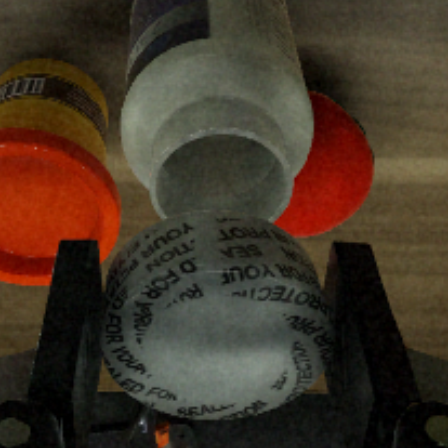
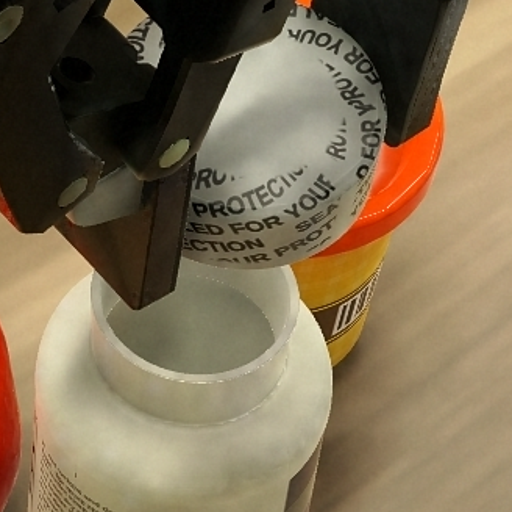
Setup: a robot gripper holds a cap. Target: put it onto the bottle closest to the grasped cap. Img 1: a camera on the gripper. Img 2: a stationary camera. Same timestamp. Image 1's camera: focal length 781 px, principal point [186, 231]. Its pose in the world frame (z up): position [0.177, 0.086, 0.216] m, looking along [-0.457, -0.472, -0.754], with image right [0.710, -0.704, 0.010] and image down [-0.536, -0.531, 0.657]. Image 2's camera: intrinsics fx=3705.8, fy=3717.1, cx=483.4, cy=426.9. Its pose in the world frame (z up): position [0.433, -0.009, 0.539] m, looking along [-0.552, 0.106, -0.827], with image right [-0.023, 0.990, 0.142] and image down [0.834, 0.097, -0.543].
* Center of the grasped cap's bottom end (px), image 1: [209, 285]
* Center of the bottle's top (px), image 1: [221, 189]
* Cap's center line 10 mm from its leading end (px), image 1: [212, 324]
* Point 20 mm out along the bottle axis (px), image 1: [225, 251]
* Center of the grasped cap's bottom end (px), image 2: [239, 165]
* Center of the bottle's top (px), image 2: [195, 295]
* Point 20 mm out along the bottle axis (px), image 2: [206, 216]
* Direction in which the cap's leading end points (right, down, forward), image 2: [-0.14, 0.52, 0.84]
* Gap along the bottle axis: 31 mm
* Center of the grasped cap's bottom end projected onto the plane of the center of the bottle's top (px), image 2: [221, 290]
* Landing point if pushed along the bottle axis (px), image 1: [204, 182]
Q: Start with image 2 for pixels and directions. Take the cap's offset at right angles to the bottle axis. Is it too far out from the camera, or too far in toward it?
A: Too far out from the camera, 2 mm.
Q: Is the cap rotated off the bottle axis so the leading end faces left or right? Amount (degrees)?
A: 0°
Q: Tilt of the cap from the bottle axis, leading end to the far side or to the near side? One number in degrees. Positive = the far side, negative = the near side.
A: 2
